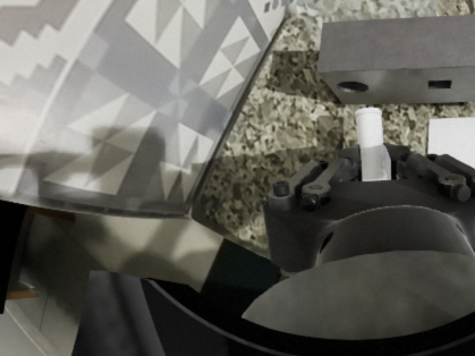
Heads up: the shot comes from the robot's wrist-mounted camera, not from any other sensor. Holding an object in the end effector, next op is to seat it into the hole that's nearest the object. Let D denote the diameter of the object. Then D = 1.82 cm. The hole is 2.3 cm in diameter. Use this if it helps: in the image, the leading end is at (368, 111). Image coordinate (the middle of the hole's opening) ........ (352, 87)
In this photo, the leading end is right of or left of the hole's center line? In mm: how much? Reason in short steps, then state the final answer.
Leading end at (368, 111), hole at (352, 87)
Gap along the axis ≈ 16.4 mm
Pushed straight in, it lands at (369, 89)
Its miss has a component of 16.5 px right
Scale that way ≈ 1.4 px/mm
Offset = 16.5 / 1.4 = 11.8 mm
Final answer: 11.8 mm right

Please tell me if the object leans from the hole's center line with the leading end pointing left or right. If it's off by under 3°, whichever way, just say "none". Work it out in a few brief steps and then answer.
Leading end at (368, 111)
30 mm back along its center line: (371, 153)
If it were straight, that would be at (366, 153)
The difference has a component of 5.1 px right
At about 1.48 px/mm, that's 5.1 / 1.48 = 3.4 mm
Its tail end leans asin(3.4 / 30) = 7° that way, so its leading end points left
Final answer: Left

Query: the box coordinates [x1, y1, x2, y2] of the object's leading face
[355, 107, 381, 115]

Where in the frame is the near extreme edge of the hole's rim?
(352, 81)

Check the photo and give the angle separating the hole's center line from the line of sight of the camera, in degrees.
70
